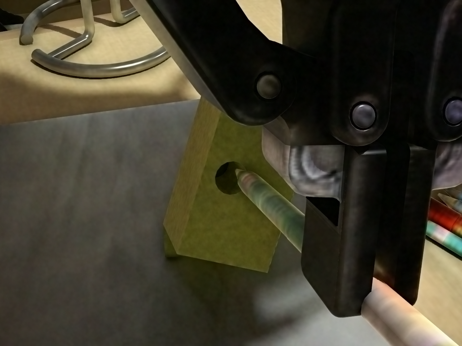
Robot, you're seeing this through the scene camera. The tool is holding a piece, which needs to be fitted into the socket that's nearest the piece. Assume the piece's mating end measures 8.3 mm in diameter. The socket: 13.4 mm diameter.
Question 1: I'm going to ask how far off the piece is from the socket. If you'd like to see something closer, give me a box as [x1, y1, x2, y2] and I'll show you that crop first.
[190, 120, 290, 220]
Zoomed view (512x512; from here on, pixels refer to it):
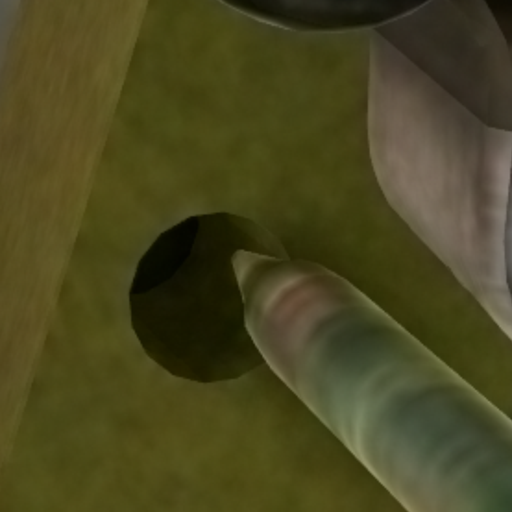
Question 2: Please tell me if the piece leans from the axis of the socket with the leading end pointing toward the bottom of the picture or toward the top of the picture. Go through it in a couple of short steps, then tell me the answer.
Leading end at [239, 258]
50 mm back along its center line: [460, 467]
If it were straight, that would be at [460, 429]
The difference has a component of 38.6 px toward the bottom of the picture
At about 15.81 px/mm, that's 38.6 / 15.81 = 2.4 mm
Its tail end leans asin(2.4 / 50) = 3° that way, so its leading end points toward the top of the picture
=> up
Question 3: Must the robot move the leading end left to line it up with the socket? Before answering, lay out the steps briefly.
Leading end at [239, 258], socket at [214, 298]
Gap along the axis ≈ 0.1 mm
Pushed straight in, it lands at [239, 258]
Its miss has a component of 25.5 px right
Scale that way ≈ 12.43 px/mm
Offset = 25.5 / 12.43 = 2.1 mm
=> yes
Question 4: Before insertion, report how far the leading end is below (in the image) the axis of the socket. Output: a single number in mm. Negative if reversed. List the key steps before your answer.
Leading end at [239, 258], socket at [214, 298]
Gap along the axis ≈ 0.1 mm
Pushed straight in, it lands at [239, 258]
Its miss has a component of 38.3 px toward the top of the picture
Scale that way ≈ 12.54 px/mm
Offset = 38.3 / 12.54 = 3.1 mm
=> -3.1
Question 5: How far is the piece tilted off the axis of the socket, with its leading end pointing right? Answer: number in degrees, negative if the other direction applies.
0
